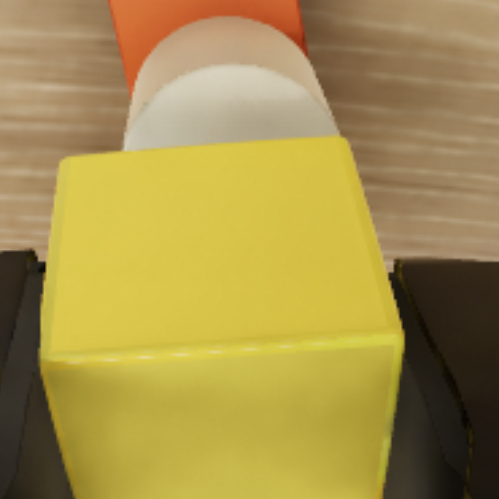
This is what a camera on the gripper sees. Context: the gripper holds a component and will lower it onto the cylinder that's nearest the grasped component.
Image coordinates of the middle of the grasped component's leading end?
(211, 252)
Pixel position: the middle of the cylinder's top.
(232, 174)
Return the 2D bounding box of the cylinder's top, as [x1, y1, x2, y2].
[118, 65, 345, 275]
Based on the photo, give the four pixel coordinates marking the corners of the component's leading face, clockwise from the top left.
(57, 153), (348, 131), (339, 337), (97, 355)
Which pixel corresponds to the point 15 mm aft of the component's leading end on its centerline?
(218, 350)
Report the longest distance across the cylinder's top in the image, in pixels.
227 px
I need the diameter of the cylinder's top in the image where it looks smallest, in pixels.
210 px
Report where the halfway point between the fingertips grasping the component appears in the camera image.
(217, 330)
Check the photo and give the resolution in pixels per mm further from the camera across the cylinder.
7.1
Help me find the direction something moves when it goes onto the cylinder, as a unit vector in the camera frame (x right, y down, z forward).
[-0.01, -0.53, 0.85]
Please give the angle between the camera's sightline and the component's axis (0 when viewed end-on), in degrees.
40°
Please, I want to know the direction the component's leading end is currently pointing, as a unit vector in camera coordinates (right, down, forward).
[-0.05, -0.71, 0.71]
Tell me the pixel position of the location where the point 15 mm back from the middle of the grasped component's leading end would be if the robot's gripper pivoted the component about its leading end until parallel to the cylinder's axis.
(213, 322)
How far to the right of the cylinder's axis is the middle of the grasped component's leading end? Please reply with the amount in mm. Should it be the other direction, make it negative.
-3.0
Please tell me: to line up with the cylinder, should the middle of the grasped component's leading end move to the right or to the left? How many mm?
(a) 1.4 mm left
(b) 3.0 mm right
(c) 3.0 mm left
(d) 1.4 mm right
b
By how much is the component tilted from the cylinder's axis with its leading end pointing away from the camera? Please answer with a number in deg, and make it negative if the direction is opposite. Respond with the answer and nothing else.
-13
